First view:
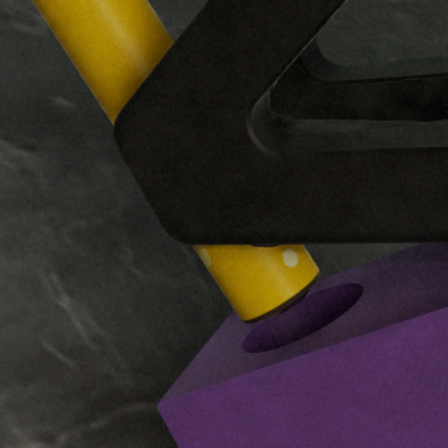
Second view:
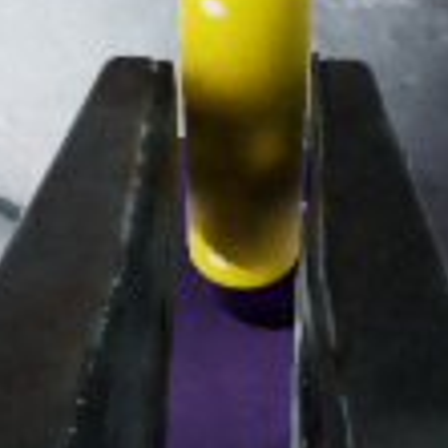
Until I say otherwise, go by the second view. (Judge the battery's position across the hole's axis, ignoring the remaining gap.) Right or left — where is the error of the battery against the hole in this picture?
Left

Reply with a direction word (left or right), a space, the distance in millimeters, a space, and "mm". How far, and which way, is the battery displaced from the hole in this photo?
left 3.3 mm

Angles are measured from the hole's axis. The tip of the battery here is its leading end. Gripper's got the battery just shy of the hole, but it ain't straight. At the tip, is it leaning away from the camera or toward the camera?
Toward
